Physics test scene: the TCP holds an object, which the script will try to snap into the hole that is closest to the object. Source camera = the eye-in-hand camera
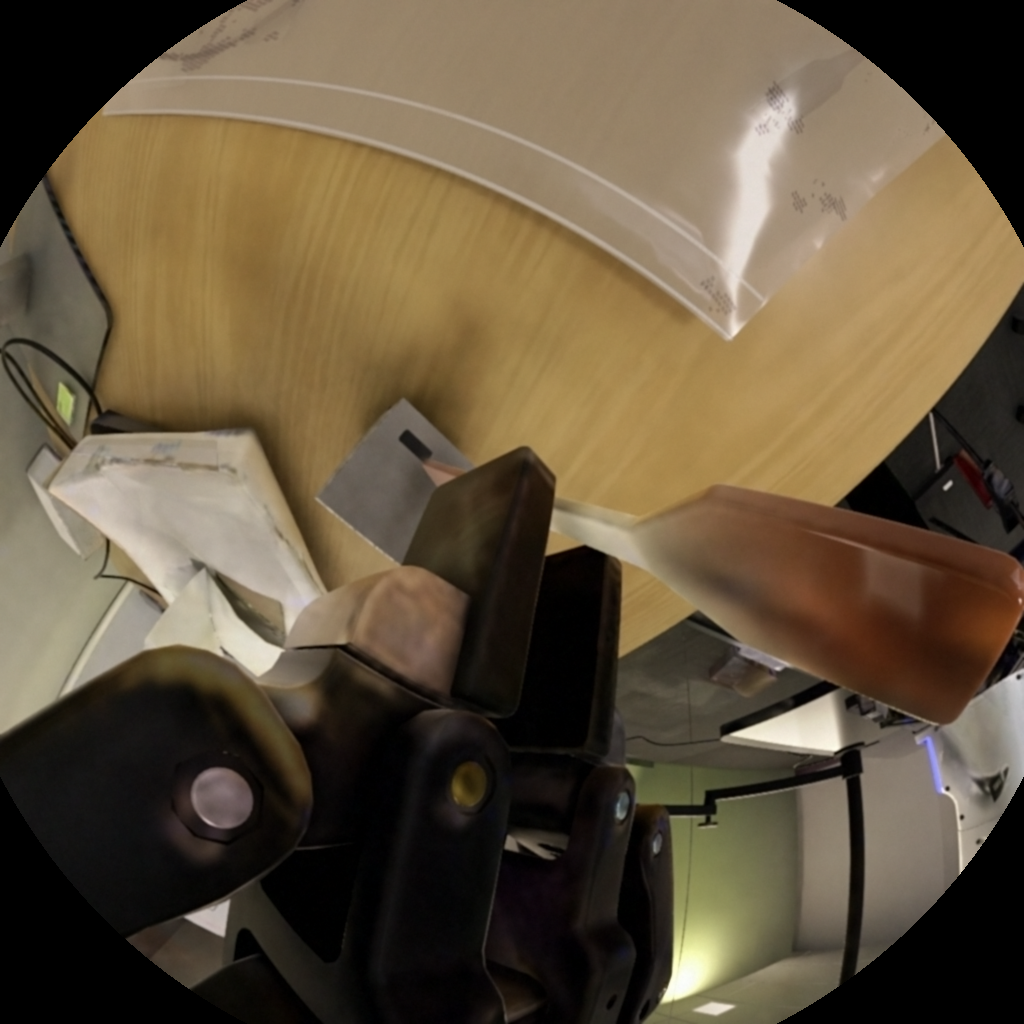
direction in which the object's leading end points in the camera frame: [-0.45, -0.18, 0.88]
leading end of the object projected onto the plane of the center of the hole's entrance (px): (425, 474)
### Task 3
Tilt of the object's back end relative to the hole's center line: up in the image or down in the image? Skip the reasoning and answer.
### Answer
down
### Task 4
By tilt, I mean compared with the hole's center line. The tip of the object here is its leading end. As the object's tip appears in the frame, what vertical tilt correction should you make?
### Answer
Tip tilted down
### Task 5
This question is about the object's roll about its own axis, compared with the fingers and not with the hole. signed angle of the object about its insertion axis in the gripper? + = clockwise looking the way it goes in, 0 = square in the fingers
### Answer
+10°
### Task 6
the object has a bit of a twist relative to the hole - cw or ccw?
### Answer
cw
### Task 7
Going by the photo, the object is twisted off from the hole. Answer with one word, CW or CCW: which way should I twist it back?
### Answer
CCW
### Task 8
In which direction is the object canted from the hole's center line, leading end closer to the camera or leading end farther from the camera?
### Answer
farther
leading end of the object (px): (432, 473)
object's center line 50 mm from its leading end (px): (486, 490)
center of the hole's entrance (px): (415, 446)
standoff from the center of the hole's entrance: 8 mm
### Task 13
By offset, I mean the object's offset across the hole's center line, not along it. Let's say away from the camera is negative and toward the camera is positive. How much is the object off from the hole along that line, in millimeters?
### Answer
-1 mm
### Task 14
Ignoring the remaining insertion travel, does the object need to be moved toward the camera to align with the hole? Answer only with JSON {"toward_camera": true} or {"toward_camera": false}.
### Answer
{"toward_camera": true}
